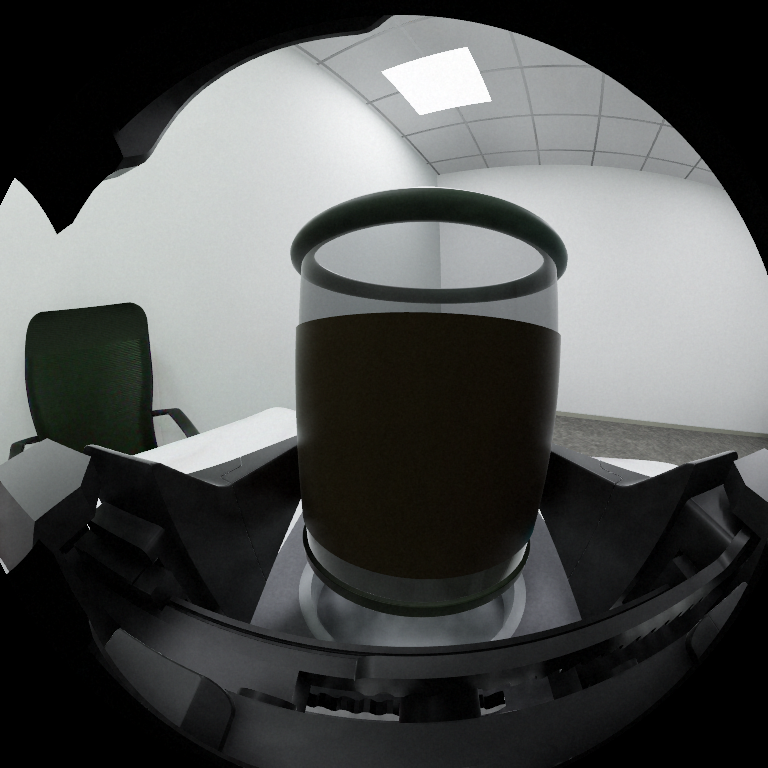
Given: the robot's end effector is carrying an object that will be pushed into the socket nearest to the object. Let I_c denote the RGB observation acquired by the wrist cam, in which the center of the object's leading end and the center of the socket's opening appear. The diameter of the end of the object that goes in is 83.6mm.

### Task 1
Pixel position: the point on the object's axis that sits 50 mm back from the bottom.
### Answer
[425, 406]

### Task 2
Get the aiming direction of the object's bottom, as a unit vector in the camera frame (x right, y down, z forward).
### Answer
[-0.03, 1.00, 0.07]

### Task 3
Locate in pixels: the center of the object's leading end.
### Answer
[416, 536]

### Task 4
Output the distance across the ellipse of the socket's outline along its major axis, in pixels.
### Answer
204 px

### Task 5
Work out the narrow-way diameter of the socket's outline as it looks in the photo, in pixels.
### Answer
147 px

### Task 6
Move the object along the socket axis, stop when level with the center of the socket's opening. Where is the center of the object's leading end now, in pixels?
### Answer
[413, 578]

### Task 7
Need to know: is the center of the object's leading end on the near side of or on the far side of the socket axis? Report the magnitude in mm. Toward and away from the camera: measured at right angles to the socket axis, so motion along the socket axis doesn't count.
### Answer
Far side, 0.4 mm

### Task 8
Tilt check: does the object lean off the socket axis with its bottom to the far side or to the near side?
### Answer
Near side

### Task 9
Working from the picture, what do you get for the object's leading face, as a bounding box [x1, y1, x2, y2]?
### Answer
[304, 491, 526, 618]

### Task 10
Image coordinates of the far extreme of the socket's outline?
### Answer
[418, 520]

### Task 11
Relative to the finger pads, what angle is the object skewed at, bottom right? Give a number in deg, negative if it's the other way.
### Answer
-0.6

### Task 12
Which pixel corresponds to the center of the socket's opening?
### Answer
[413, 579]

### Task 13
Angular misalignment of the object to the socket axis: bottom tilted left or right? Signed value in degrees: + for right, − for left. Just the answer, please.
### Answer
-0.9

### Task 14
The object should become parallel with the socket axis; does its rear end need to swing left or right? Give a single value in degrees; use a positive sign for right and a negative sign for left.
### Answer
-0.9

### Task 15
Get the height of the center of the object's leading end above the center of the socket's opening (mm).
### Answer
25.4 mm

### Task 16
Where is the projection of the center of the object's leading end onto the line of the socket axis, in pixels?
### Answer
[417, 537]

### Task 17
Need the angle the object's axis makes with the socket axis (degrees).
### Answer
7.6°
